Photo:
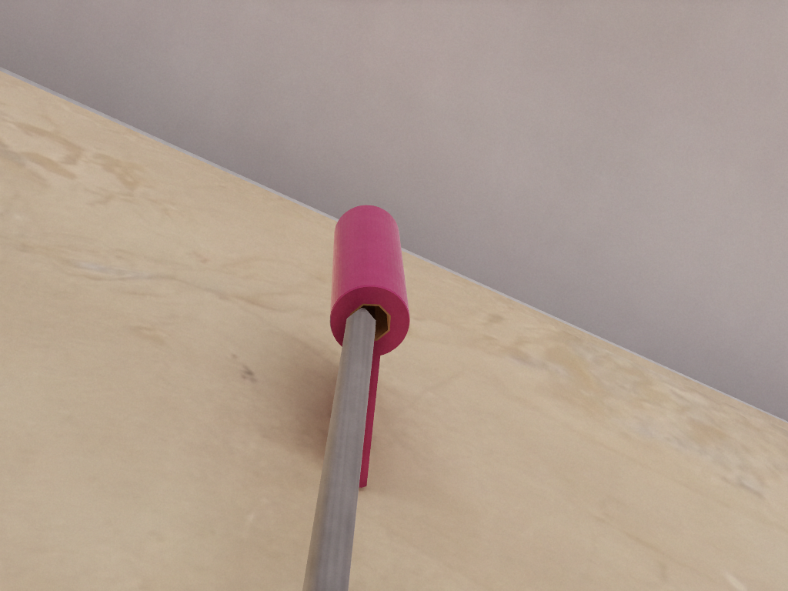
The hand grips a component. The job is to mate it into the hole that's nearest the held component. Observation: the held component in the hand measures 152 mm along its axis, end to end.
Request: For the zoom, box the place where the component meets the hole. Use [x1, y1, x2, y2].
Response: [300, 250, 450, 400]
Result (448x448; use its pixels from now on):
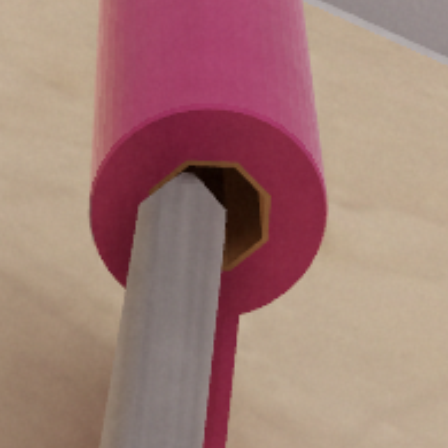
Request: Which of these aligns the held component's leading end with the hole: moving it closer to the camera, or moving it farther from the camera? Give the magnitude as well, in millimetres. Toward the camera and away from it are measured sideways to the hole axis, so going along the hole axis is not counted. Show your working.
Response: Leading end at (187, 181), hole at (208, 216)
Gap along the axis ≈ 3.2 mm
Pushed straight in, it lands at (186, 162)
Its miss has a component of 54.3 px closer to the camera
Scale that way ≈ 12.39 px/mm
Offset = 54.3 / 12.39 = 4.4 mm
=> 4.4 mm farther
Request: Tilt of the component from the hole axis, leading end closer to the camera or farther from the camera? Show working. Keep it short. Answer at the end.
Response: If it were straight, the component would be seen about 26° from end-on
It's seen about 29° from end-on
Its back end leans 29 - 26 = 3° farther from the camera, so its leading end points closer to the camera
=> closer
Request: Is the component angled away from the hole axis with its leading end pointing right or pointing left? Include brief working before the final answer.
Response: Leading end at (187, 181)
30 mm back along its center line: (156, 413)
If it were straight, that would be at (192, 397)
The difference has a component of 36.4 px left
At about 16.34 px/mm, that's 36.4 / 16.34 = 2.2 mm
Its back end leans asin(2.2 / 30) = 4° that way, so its leading end points right
=> right
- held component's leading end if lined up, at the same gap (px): (209, 236)
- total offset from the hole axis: 4.6 mm
